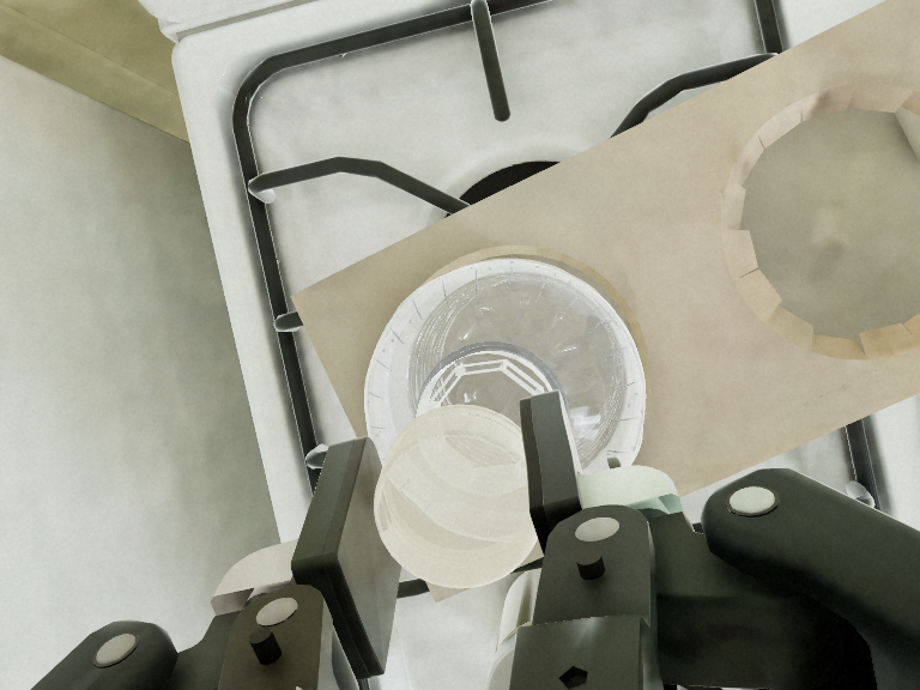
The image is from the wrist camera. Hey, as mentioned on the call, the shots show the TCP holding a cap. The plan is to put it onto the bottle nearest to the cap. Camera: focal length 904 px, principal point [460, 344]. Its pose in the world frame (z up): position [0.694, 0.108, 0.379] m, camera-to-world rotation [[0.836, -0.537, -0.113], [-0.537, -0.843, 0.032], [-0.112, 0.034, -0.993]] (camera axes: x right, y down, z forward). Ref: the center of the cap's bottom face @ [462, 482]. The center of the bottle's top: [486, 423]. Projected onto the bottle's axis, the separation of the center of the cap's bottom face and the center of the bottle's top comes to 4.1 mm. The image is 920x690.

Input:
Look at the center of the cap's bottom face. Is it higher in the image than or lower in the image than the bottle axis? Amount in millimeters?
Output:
9.5 mm lower
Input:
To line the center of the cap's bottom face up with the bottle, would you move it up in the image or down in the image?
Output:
up
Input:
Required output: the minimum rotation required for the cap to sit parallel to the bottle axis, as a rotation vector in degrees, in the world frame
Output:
[-10, 3, 0]
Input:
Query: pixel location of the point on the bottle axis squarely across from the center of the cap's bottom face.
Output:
[484, 426]
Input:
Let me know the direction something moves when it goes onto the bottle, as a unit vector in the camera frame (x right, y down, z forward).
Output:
[0.11, -0.03, 0.99]
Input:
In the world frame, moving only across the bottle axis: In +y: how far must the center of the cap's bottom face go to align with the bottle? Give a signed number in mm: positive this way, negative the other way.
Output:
+6.0
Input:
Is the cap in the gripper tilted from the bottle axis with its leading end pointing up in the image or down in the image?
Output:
up
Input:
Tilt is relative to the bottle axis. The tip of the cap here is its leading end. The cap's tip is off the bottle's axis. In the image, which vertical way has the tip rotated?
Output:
Up
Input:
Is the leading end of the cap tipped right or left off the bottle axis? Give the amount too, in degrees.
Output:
3° left
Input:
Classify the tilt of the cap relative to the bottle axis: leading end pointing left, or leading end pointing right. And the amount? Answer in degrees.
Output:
3° left
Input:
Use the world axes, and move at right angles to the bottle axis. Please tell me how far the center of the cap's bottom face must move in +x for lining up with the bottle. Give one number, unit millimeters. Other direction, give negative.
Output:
+8.3
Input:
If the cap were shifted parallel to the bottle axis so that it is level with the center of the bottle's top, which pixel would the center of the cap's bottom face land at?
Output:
[465, 478]
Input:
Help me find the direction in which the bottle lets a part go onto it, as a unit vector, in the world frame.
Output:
[0.00, 0.00, -1.00]
